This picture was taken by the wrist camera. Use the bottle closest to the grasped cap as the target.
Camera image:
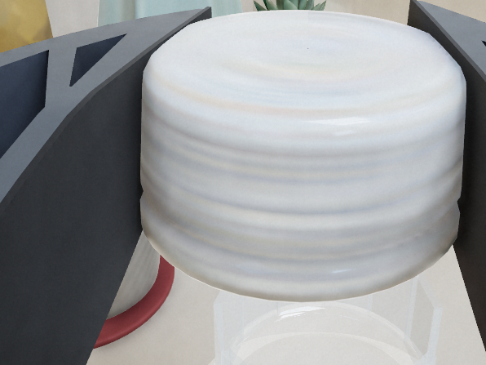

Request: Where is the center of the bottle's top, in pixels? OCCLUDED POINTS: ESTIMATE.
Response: (328, 306)
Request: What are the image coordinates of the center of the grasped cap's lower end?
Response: (303, 198)
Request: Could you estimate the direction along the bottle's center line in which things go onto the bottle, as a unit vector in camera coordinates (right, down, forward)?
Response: [-0.05, 0.91, 0.42]
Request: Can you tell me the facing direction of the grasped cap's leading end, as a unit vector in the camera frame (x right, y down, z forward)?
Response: [-0.05, 0.95, 0.32]
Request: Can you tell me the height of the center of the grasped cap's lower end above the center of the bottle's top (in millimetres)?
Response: 24.4
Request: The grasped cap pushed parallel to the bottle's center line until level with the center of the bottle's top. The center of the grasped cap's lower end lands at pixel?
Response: (298, 334)
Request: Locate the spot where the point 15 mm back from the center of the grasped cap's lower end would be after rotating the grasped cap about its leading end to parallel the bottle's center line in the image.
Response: (306, 97)
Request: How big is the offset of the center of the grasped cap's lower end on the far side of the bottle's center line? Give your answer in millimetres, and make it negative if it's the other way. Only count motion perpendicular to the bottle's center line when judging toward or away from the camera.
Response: -5.5
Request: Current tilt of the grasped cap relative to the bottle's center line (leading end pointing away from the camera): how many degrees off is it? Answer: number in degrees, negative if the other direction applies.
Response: -6
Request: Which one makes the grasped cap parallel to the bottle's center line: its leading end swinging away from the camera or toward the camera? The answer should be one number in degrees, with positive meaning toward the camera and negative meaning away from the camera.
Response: -6
